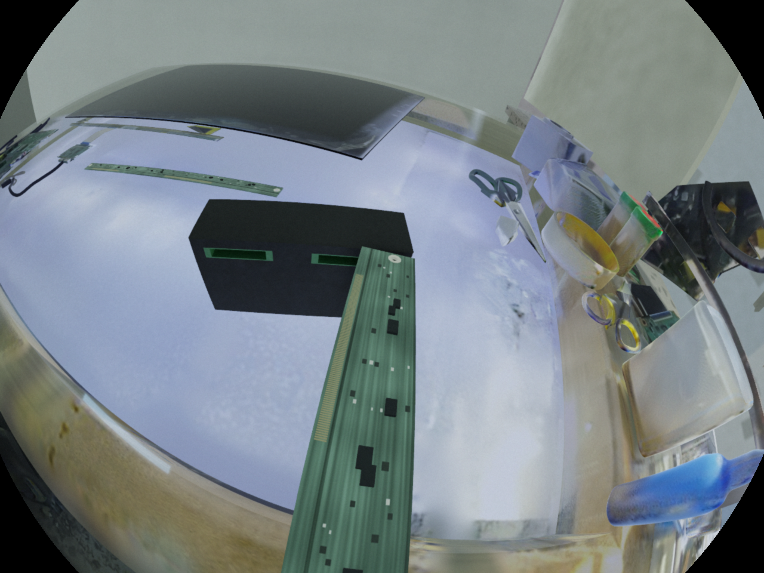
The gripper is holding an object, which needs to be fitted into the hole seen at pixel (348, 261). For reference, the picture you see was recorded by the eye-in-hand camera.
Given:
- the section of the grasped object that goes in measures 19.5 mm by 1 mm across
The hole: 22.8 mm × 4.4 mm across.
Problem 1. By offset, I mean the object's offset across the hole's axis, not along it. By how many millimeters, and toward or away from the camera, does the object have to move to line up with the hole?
6 mm away from the camera.

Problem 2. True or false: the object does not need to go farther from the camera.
False

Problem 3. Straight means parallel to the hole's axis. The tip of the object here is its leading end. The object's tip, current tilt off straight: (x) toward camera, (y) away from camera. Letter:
y

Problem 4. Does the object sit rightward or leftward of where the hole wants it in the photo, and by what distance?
Rightward, 15 mm

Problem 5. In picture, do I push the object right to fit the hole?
No

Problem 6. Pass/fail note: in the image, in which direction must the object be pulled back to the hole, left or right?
Left

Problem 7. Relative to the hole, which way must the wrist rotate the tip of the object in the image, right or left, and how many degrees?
Left, 10 degrees

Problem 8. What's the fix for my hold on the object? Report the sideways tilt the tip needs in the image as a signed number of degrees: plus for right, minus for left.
-10°
